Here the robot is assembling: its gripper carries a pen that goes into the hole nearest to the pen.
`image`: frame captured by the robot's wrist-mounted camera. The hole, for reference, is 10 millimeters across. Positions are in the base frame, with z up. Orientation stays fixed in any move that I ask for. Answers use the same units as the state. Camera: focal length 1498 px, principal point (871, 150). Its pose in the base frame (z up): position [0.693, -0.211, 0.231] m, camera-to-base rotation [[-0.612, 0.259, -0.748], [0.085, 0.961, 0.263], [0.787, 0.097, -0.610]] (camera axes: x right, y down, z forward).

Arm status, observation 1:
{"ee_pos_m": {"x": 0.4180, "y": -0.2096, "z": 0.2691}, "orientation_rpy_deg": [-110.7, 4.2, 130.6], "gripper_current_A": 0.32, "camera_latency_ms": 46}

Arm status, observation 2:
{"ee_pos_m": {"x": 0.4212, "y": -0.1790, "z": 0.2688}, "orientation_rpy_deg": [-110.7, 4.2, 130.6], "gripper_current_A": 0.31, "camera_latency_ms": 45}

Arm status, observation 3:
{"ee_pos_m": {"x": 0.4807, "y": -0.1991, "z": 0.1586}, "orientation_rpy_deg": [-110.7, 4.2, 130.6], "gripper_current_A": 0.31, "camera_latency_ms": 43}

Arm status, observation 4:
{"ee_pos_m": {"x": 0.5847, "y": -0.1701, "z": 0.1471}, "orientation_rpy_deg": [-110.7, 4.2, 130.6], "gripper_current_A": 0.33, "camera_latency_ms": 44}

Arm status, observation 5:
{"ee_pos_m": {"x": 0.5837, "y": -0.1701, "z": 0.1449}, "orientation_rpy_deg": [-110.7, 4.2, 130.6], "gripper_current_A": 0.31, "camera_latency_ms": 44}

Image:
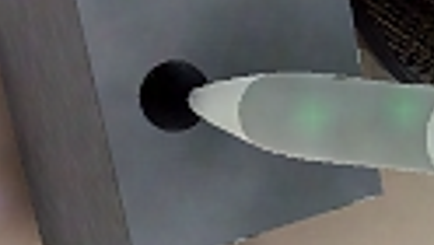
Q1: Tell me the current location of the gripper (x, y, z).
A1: {"x": 0.5837, "y": -0.1701, "z": 0.1449}
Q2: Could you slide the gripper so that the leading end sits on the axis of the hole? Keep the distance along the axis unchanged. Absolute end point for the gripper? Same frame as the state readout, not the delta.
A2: {"x": 0.5835, "y": -0.1701, "z": 0.1449}
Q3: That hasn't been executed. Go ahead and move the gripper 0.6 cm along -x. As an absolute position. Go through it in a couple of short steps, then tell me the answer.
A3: Now at {"x": 0.5837, "y": -0.1701, "z": 0.1449}
Move by {"x": -0.0060, "y": 0.0000, "z": 0.0000}
x: 0.5837 - 0.0060 = 0.5777
y: -0.1701 + 0.0000 = -0.1701
z: 0.1449 + 0.0000 = 0.1449
=> {"x": 0.5777, "y": -0.1701, "z": 0.1449}
